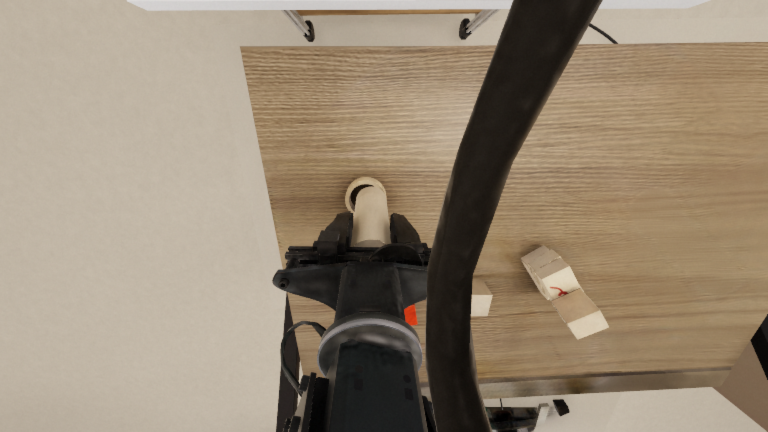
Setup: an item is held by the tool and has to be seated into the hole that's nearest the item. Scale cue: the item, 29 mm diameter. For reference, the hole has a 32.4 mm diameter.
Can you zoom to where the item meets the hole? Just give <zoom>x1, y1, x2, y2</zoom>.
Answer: <zoom>310, 160, 420, 270</zoom>
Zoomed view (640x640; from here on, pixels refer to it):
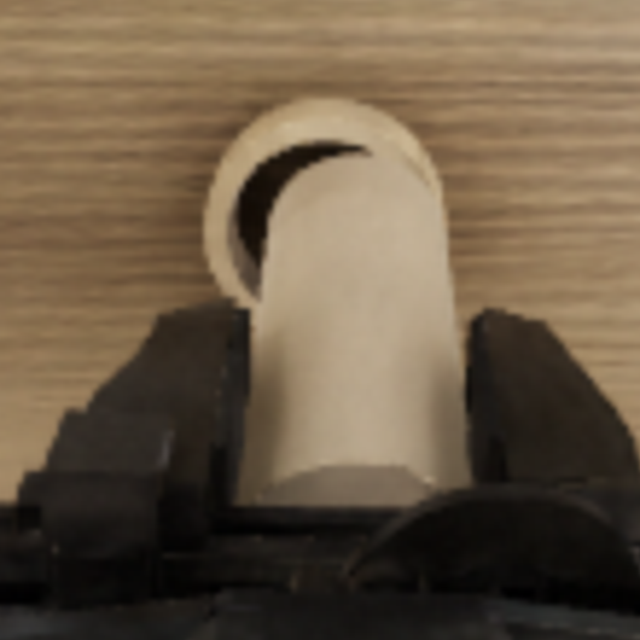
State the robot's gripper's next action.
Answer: Swing the item's back end 7 deg closer to the camera, pivoting on its leading end. Move the item 5 mm left and 2 mm farther from the camera. Then guide it straight in.
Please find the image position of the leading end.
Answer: (356, 235)
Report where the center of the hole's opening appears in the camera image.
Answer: (325, 236)
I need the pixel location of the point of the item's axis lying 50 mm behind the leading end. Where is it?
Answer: (356, 388)
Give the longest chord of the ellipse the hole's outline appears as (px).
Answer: 195 px
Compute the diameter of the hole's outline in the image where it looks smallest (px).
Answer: 183 px
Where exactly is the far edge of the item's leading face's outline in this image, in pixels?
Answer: (351, 313)
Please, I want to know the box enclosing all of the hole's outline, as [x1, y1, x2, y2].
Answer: [228, 142, 421, 326]
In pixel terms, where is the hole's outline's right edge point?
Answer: (422, 242)
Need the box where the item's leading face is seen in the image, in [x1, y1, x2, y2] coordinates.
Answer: [268, 153, 444, 313]
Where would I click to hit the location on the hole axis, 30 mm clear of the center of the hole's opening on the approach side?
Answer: (319, 298)
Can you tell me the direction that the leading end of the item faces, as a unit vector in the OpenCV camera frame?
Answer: [-0.04, -0.47, 0.88]
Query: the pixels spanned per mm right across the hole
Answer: 5.9
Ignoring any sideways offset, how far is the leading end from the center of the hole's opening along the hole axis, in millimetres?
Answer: Can't tell exactly from this far: about 0 to 13 mm. A closer look would help.
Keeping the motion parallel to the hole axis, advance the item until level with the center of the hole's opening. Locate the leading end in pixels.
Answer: (357, 226)
